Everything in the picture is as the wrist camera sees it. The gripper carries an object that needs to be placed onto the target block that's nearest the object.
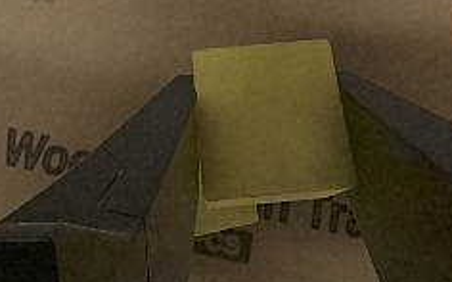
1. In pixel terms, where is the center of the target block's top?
[197, 178]
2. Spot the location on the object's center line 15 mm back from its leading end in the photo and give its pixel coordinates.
[265, 124]
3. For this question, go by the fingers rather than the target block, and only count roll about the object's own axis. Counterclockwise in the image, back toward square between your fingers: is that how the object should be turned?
No
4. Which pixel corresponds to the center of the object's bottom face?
[259, 137]
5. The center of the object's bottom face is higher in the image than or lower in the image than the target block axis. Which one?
higher
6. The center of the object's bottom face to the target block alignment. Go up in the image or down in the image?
down
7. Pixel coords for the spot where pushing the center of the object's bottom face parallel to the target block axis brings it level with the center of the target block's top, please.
[251, 135]
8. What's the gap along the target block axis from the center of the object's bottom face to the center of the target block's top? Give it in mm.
Hard to tell from nearly end-on: roughly 18 to 34 mm. A look from the side would help.
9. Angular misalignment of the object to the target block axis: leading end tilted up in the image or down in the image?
down
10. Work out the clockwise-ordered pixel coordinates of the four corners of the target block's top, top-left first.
[137, 136], [236, 114], [260, 222], [155, 246]
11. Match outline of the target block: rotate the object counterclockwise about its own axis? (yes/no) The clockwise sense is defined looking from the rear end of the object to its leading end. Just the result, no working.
yes
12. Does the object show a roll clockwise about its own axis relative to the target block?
yes
